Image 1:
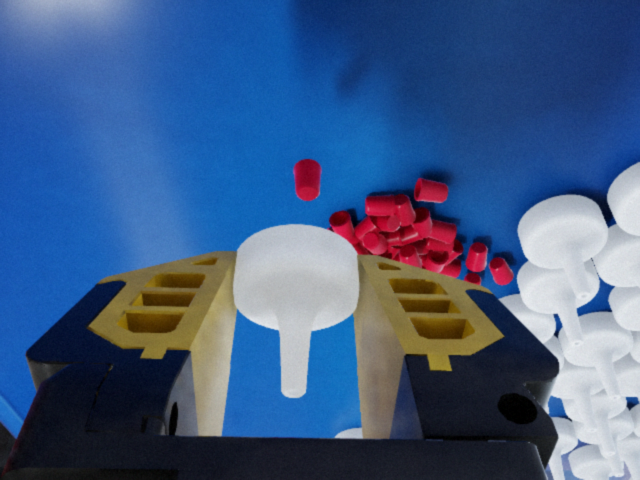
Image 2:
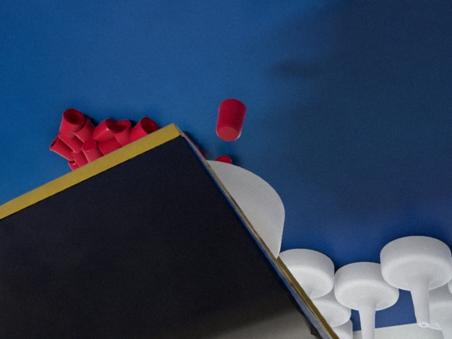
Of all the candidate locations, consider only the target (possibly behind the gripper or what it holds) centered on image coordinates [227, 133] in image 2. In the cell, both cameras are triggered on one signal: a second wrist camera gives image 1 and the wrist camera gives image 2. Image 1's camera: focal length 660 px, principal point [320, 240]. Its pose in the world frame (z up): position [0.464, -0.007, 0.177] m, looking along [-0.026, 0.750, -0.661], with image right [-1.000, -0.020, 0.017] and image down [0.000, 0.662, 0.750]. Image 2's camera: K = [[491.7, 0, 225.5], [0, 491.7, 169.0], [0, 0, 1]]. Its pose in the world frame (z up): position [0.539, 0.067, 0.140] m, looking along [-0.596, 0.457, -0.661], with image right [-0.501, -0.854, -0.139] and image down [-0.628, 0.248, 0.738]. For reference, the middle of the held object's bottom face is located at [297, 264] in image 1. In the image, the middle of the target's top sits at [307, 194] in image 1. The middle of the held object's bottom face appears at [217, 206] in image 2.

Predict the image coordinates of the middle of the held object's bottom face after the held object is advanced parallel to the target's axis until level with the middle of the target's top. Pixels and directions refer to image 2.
[233, 123]

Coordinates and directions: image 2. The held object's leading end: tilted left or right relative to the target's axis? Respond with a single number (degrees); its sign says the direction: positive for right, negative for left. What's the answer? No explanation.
3

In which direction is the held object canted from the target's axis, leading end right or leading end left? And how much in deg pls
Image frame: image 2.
right, 3 deg

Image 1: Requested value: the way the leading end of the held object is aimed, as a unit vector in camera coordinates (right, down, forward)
[0.00, -0.78, 0.63]

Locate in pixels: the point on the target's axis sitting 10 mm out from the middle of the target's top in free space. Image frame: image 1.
[307, 219]

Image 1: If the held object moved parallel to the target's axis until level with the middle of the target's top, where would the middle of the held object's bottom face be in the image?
[297, 185]

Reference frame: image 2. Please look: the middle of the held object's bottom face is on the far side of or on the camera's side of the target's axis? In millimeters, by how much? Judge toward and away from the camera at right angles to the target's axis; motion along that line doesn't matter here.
camera's side, 4 mm

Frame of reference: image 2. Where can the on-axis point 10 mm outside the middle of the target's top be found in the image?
[222, 159]

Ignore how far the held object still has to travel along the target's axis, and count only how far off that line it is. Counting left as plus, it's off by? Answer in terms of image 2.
-1 mm

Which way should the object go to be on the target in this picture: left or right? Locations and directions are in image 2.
left
